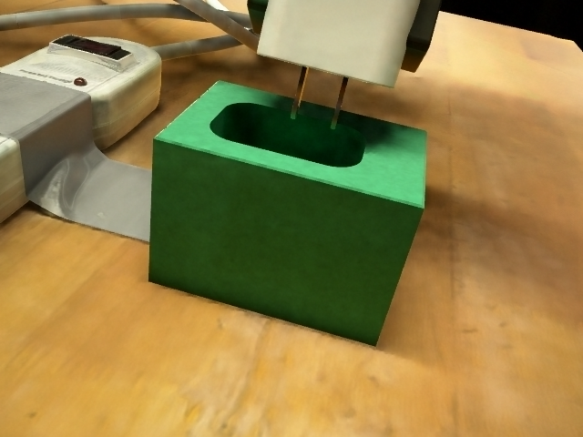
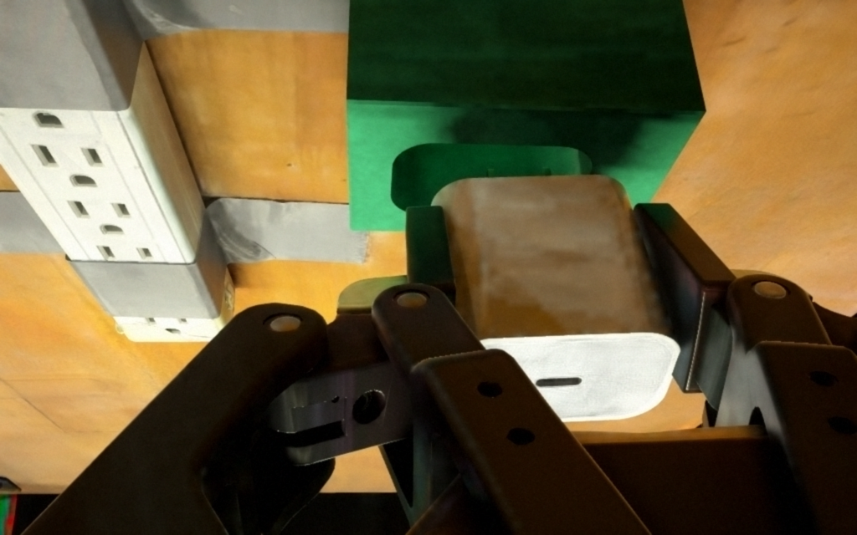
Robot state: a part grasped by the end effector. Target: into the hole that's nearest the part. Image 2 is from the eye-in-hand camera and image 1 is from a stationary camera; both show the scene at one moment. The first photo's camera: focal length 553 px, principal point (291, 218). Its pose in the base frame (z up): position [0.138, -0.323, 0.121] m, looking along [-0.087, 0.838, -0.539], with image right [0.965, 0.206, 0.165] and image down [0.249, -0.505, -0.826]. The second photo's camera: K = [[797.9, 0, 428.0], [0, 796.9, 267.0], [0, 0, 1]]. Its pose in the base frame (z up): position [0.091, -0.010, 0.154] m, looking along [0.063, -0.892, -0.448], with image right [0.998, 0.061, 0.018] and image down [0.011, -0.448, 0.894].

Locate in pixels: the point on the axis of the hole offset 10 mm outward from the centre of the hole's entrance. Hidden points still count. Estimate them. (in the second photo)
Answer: (490, 219)
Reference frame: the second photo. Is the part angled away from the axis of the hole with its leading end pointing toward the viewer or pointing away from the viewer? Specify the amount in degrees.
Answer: away, 16 degrees
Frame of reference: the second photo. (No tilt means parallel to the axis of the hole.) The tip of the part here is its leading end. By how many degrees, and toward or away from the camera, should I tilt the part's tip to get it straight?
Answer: 16 degrees, toward the camera.
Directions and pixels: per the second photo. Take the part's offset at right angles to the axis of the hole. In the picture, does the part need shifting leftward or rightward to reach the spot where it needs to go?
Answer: It needs shifting leftward.
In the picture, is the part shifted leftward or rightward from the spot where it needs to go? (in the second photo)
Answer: It's shifted rightward.
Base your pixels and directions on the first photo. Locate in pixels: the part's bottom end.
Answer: (312, 123)
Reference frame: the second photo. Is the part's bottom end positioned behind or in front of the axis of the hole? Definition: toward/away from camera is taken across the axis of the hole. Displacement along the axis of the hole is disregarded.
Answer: in front
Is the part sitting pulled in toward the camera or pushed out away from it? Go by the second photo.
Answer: Pulled in toward the camera, 5.4 mm.
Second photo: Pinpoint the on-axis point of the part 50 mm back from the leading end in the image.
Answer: (552, 348)
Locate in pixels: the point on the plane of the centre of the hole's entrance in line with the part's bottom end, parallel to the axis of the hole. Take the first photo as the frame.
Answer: (311, 128)
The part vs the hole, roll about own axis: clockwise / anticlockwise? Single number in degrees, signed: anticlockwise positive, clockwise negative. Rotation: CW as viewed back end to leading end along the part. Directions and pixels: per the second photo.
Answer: 3
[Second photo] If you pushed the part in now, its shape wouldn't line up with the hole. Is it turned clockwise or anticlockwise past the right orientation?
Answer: It's turned anticlockwise past it.
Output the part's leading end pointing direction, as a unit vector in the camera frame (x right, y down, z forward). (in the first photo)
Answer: [-0.24, 0.93, 0.28]
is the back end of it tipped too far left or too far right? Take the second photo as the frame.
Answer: right
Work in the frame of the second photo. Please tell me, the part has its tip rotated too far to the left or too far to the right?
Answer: Too far to the left.
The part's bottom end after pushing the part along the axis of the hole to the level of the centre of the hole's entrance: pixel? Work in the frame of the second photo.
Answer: (516, 168)
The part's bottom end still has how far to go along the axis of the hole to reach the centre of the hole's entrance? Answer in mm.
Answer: 1.7 mm
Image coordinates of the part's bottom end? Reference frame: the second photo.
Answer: (516, 174)
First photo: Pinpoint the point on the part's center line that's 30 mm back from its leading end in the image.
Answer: (338, 24)
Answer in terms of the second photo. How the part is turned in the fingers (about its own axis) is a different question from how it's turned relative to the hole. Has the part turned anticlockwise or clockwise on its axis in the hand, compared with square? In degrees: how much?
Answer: anticlockwise, 1 degree
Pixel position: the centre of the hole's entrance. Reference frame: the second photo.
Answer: (488, 183)
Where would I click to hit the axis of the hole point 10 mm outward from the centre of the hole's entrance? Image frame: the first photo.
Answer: (295, 101)
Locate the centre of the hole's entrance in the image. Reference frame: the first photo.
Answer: (290, 132)
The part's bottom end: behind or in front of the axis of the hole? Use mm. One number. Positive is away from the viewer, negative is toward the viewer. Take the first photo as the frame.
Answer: 5.8
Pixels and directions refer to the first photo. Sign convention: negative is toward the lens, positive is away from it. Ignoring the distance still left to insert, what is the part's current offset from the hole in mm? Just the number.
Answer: 5.8
